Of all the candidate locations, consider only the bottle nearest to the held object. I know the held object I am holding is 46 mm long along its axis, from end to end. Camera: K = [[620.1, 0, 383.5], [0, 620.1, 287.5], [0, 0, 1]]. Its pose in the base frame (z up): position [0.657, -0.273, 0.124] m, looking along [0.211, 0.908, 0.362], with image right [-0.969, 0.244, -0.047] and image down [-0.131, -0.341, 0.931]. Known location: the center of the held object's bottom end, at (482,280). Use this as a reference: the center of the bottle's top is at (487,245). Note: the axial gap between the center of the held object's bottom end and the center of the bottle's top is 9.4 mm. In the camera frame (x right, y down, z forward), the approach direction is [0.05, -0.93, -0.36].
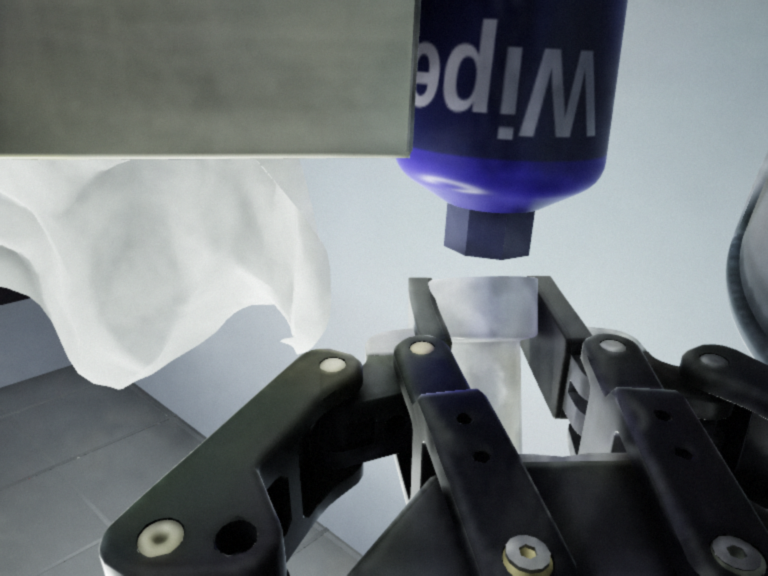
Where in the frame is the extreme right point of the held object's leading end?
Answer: (537,278)
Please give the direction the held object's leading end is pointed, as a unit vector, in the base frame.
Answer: [0.16, 0.39, -0.91]
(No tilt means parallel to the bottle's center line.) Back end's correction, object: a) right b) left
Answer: b
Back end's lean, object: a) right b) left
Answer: a
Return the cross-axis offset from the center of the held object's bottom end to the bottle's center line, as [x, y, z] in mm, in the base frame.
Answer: [-0.3, 0.5, 0.0]
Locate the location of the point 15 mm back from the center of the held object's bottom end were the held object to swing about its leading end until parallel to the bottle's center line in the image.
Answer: (476,331)
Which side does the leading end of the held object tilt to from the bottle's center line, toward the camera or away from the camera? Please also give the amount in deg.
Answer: 23° away
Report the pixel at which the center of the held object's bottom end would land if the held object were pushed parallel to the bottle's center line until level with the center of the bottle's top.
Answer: (486,246)
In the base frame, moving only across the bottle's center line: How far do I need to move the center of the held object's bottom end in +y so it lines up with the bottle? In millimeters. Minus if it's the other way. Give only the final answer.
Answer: 0.5
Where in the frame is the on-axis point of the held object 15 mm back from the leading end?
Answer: (483,336)
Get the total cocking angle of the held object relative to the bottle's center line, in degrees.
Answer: 25
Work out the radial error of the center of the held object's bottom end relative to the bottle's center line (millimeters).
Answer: 0.6
